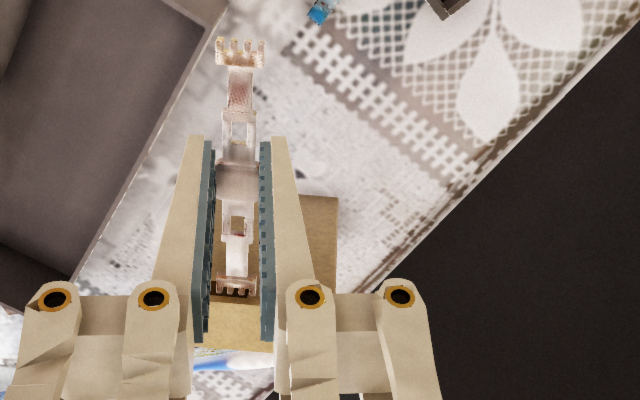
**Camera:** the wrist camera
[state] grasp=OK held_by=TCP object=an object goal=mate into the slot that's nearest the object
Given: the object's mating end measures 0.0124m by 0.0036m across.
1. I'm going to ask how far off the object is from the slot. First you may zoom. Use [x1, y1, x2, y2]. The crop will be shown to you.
[160, 170, 320, 330]
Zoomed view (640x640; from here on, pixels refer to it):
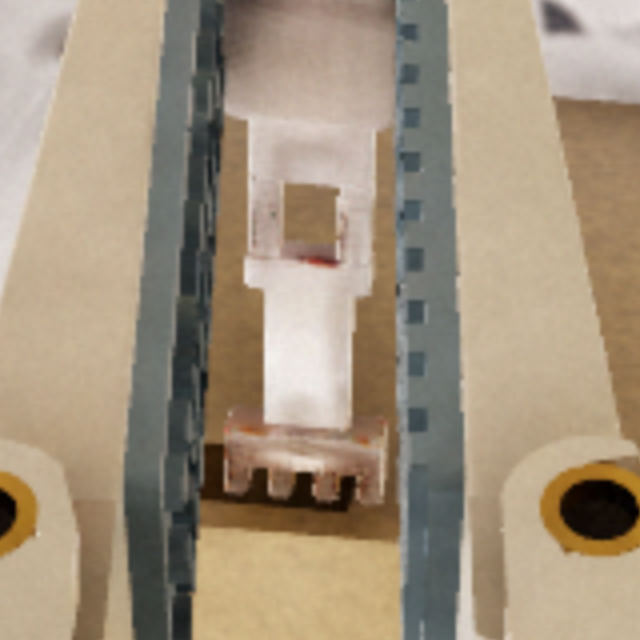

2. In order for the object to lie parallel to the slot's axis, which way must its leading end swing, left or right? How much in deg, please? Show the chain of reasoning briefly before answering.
Leading end at [305, 487]
30 mm back along its center line: [311, 169]
If it were straight, that would be at [308, 168]
The difference has a component of 2.5 px right
At about 13.59 px/mm, that's 2.5 / 13.59 = 0.2 mm
Its tail end leans asin(0.2 / 30) = 0° that way
Answer: 0°

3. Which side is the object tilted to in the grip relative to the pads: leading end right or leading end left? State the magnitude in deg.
1° left

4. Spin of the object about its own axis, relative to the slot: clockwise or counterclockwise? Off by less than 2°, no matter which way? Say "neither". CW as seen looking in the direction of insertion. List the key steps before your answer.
Across its leading end, its midline runs from [228, 480] to [382, 494]
Matched to the slot, that would run from [228, 480] to [382, 494]
So it's rolled about 0°
Answer: neither

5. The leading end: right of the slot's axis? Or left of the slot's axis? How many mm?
4.0 mm right

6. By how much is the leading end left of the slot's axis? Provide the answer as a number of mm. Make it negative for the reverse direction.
-4.0

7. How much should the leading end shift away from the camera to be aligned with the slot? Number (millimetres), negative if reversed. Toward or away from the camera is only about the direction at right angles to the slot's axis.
2.4

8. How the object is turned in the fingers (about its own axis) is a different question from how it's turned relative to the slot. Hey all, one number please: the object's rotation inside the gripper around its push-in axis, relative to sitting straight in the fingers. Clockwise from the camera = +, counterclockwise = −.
8°

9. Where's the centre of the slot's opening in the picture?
[254, 475]

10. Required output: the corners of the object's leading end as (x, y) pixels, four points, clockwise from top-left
[231, 467], [385, 481], [380, 507], [224, 494]

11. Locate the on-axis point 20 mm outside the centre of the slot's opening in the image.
[254, 269]

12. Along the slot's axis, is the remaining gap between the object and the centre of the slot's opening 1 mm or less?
Yes

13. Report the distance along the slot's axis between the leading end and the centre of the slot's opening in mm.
0.6 mm

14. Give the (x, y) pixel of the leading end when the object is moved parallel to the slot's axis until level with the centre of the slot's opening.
[305, 493]
